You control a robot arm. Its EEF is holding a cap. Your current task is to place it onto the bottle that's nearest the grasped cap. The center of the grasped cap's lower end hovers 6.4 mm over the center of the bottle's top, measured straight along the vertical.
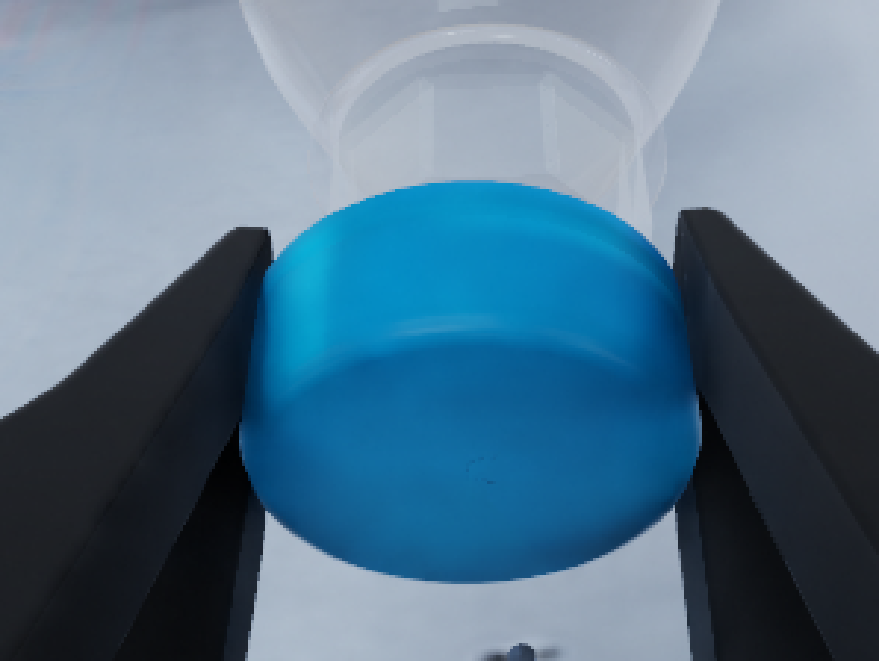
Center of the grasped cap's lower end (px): [468, 330]
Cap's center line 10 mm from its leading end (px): [470, 430]
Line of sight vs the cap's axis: 48 degrees
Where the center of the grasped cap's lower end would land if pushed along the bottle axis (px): [468, 270]

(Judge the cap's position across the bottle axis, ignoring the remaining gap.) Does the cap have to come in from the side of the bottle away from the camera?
No

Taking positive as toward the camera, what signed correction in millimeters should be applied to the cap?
-1 mm

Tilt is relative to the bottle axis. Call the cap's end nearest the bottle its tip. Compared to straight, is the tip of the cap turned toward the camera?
No

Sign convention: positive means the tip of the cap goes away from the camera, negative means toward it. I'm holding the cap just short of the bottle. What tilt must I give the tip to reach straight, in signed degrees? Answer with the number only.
-2

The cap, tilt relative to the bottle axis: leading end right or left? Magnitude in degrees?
0 degrees

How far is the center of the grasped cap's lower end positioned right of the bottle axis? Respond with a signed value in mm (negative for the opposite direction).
-2
